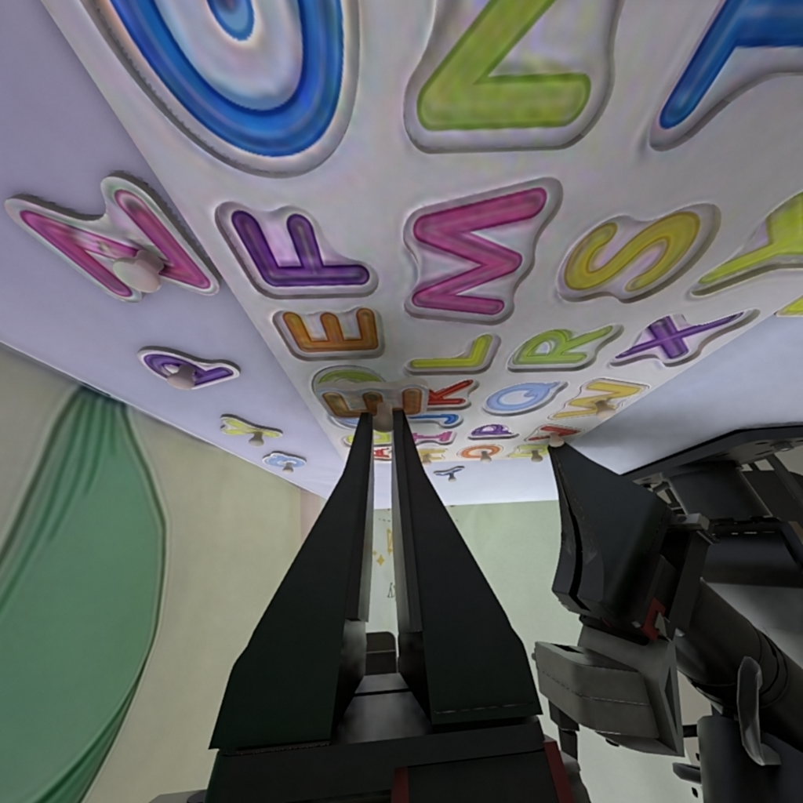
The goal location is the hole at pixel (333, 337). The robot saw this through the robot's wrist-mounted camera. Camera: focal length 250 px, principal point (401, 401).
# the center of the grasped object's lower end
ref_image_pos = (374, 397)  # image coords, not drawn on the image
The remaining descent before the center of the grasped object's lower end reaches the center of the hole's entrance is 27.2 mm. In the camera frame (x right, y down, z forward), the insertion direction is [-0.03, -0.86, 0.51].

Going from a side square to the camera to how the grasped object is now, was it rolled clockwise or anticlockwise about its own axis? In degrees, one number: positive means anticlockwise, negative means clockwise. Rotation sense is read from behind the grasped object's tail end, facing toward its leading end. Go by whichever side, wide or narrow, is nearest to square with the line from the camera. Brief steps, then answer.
Across its leading end, its midline runs from (322, 399) to (427, 395)
Square to the camera, that would run from (321, 396) to (426, 398)
So it's rolled about 8° anticlockwise
Final answer: 8
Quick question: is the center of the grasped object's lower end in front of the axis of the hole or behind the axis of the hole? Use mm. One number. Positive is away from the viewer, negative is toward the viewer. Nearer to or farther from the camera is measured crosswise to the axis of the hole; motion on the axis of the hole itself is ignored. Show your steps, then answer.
Leading end at (374, 397), hole at (333, 337)
Gap along the axis ≈ 27.2 mm
Pushed straight in, it lands at (376, 349)
Its miss has a component of 6.6 px away from the viewer
Scale that way ≈ 1.49 px/mm
Offset = 6.6 / 1.49 = 4.4 mm
Final answer: 4.4
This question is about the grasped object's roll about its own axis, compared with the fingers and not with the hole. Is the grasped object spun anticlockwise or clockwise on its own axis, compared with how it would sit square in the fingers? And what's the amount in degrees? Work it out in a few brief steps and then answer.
Across its leading end, its midline runs from (322, 399) to (427, 395)
Square in the fingers, that would run from (321, 396) to (426, 398)
So it's rolled about 7° anticlockwise
Final answer: anticlockwise, 7°
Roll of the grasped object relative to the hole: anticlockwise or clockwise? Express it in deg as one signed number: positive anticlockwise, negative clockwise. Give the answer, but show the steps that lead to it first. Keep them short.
Across its leading end, its midline runs from (322, 399) to (427, 395)
Matched to the hole, that would run from (322, 399) to (427, 395)
So it's rolled about 0°
Final answer: 0
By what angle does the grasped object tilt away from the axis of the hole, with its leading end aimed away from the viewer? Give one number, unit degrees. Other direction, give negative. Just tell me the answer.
-4
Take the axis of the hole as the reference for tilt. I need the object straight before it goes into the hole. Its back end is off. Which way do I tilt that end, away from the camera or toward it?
Toward the camera.
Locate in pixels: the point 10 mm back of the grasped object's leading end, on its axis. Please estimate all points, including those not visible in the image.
(374, 419)
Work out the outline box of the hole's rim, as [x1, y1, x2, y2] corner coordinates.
[273, 306, 385, 361]
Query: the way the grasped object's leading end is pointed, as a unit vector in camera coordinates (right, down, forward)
[-0.03, -0.90, 0.44]
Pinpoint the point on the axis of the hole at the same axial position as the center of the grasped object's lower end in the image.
(326, 387)
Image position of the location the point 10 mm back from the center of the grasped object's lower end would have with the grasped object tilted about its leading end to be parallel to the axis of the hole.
(374, 418)
